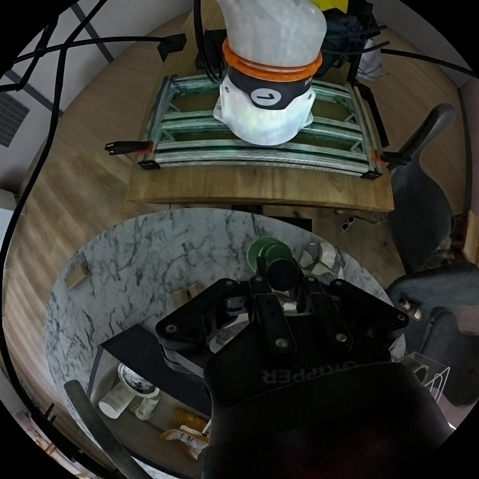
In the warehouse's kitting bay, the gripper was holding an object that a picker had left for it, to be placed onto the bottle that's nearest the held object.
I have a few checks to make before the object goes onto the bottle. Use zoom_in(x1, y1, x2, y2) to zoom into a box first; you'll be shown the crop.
zoom_in(230, 220, 330, 320)
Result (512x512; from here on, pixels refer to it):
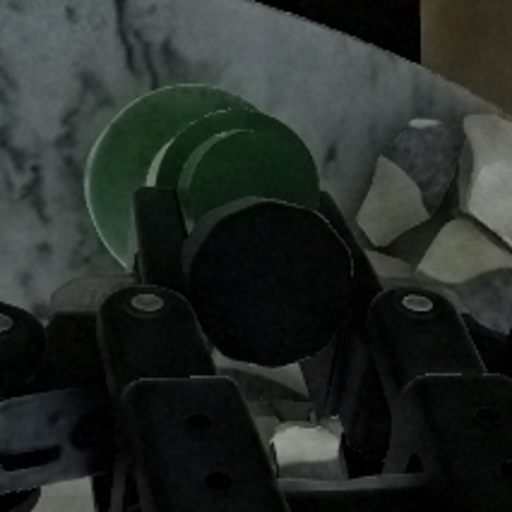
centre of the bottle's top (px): (255, 195)
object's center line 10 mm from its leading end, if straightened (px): (265, 282)
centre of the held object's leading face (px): (252, 274)
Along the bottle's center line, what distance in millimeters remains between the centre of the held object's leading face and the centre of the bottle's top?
Can't tell exactly when looking along the axis: probably 0 to 14 mm. A side view would help.
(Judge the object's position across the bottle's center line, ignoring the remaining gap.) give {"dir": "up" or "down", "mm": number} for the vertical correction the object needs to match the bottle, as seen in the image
{"dir": "up", "mm": 11.3}
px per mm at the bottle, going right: 6.5
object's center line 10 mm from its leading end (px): (265, 283)
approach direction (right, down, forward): [0.03, 0.07, 1.00]
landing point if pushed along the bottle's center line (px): (245, 270)
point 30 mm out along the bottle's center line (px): (298, 201)
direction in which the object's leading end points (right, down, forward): [0.02, 0.05, 1.00]
